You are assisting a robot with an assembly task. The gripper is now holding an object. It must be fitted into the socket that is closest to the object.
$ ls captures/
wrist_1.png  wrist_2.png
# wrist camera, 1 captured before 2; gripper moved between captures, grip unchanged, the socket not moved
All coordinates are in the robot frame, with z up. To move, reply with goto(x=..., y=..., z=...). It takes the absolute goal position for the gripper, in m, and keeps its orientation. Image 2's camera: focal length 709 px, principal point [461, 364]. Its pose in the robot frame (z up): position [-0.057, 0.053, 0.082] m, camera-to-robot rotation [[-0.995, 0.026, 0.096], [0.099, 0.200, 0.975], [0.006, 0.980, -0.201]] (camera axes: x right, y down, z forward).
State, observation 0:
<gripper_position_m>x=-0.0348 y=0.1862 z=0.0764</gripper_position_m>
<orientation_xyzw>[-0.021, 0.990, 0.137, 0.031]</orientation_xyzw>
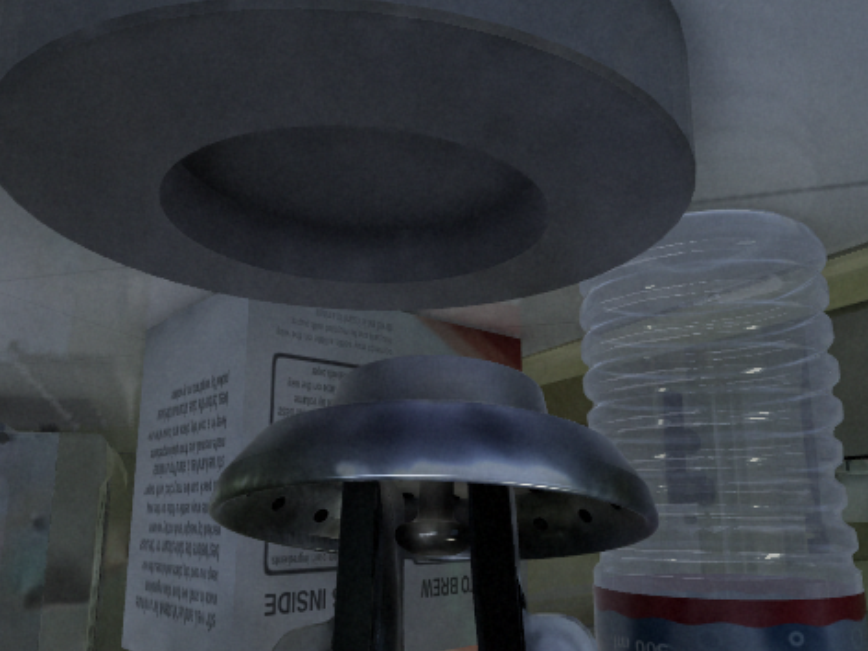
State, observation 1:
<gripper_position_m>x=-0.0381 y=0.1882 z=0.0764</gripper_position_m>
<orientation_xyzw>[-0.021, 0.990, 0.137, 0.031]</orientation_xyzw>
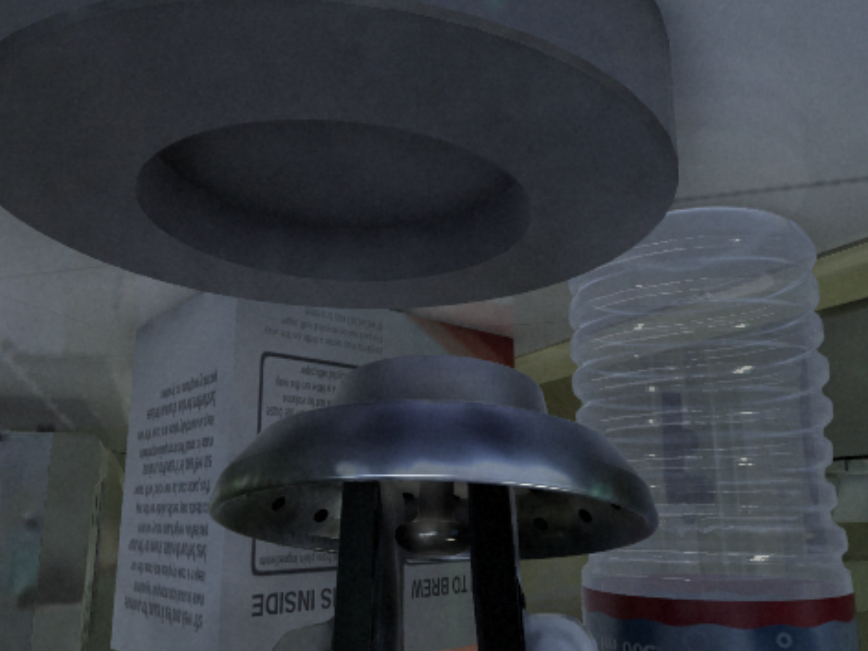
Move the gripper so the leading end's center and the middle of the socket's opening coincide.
goto(x=-0.0206, y=0.1770, z=0.0441)

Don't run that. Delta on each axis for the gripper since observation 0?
x=-0.0033 y=0.0020 z=0.0000

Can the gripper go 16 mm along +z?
goto(x=-0.0381, y=0.1882, z=0.0924)
